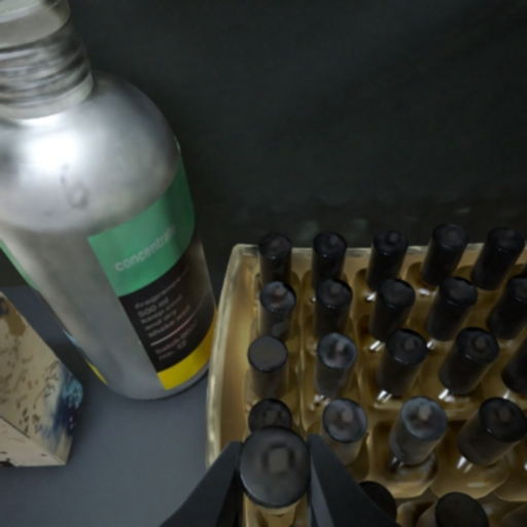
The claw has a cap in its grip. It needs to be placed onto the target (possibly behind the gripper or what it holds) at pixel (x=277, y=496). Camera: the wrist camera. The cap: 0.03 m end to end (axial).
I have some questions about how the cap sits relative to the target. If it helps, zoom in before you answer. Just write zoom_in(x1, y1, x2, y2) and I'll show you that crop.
zoom_in(170, 347, 350, 527)
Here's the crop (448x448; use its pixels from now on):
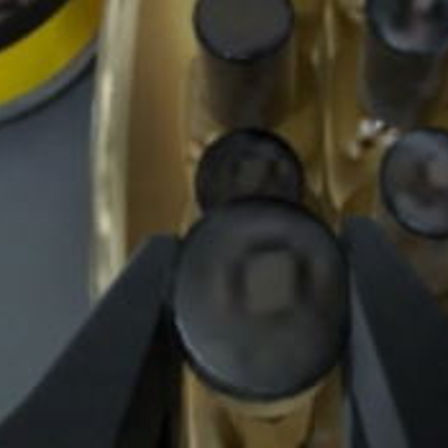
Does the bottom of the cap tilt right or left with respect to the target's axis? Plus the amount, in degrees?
Left, 1°
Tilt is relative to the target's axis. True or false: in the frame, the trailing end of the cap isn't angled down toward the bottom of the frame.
False
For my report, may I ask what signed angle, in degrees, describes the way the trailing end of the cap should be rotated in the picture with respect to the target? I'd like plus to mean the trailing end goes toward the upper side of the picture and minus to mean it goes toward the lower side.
+8°
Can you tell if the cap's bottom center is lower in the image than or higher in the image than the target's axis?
Lower
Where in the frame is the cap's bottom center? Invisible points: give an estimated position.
[262, 330]
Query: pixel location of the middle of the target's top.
[266, 372]
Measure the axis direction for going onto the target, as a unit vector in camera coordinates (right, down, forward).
[0.05, 0.62, 0.78]
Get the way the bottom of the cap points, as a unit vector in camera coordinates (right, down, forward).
[0.03, 0.51, 0.86]
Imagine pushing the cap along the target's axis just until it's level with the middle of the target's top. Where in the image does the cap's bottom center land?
[269, 402]
